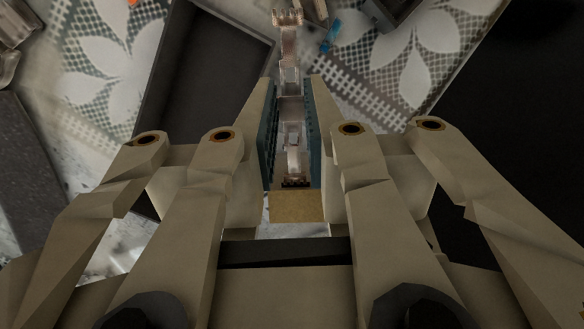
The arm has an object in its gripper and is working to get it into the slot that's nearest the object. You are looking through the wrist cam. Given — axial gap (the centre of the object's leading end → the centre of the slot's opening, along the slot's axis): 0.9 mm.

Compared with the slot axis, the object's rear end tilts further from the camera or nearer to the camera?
Nearer
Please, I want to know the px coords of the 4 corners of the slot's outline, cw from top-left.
[281, 182], [309, 181], [310, 187], [280, 187]
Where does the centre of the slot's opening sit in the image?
[295, 184]
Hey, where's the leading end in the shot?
[295, 183]
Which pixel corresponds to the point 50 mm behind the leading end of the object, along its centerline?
[290, 88]
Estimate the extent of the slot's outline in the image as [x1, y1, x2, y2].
[280, 181, 310, 187]
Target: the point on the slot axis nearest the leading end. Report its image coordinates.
[295, 183]
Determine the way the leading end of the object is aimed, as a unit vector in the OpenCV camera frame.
[0.04, 0.90, 0.43]
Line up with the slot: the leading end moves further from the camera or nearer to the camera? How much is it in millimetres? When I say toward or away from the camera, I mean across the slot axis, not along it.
Further, 0.2 mm
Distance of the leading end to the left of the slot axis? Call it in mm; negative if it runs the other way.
0.1
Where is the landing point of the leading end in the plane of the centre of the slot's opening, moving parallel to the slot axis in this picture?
[295, 184]
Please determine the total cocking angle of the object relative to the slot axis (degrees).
7 degrees
